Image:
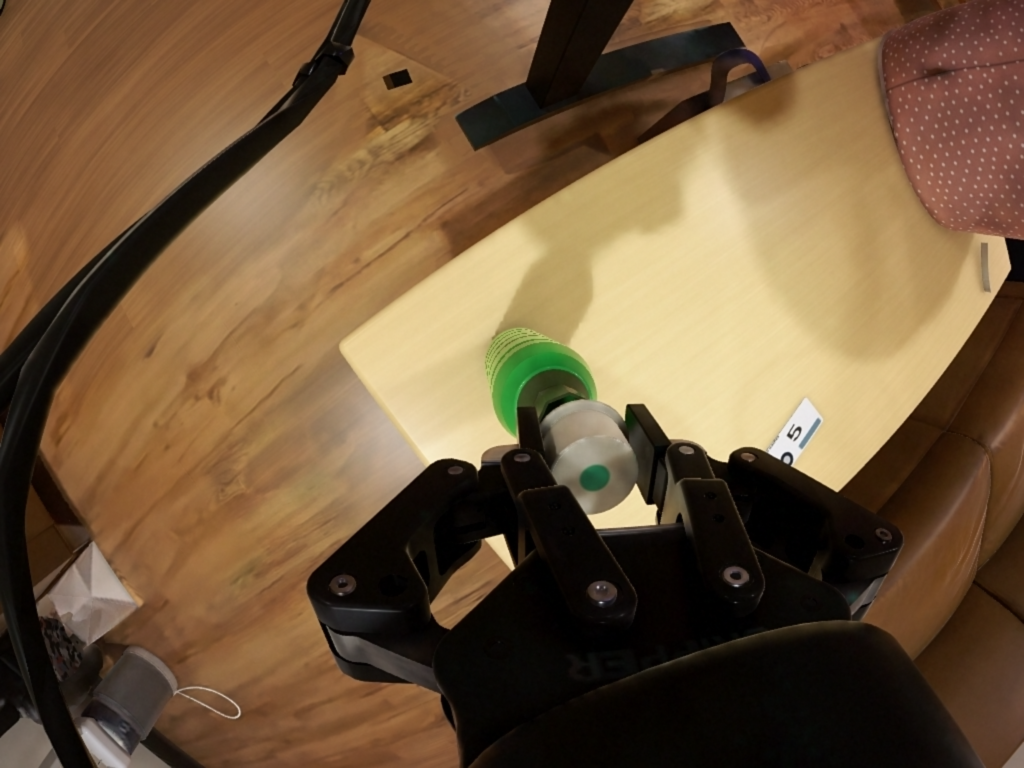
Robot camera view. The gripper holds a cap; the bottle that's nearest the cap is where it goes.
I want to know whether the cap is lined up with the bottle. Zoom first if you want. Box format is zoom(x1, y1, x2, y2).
zoom(440, 330, 640, 530)
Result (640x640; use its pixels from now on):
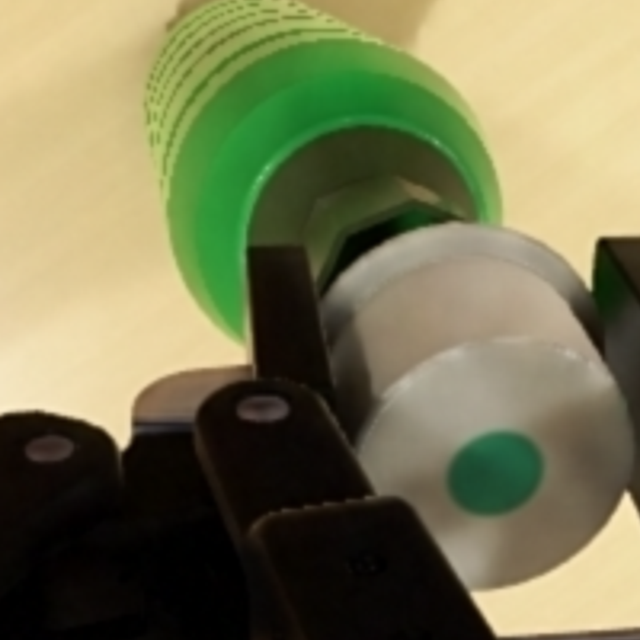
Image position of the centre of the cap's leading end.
[451, 366]
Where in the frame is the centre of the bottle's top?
[409, 300]
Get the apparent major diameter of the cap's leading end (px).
313 px
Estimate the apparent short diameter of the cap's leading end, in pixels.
271 px
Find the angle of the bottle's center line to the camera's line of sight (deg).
20 degrees
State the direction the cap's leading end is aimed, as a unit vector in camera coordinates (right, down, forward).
[-0.06, -0.34, 0.94]
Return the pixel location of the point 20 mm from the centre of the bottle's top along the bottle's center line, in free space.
[443, 341]
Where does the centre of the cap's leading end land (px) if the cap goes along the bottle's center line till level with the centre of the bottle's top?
[382, 279]
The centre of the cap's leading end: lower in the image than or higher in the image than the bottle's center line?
higher
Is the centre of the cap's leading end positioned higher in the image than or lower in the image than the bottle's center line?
higher
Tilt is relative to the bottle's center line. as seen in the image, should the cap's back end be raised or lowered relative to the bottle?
it should be raised.
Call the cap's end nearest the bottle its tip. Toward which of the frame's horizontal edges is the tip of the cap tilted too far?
Toward the top edge
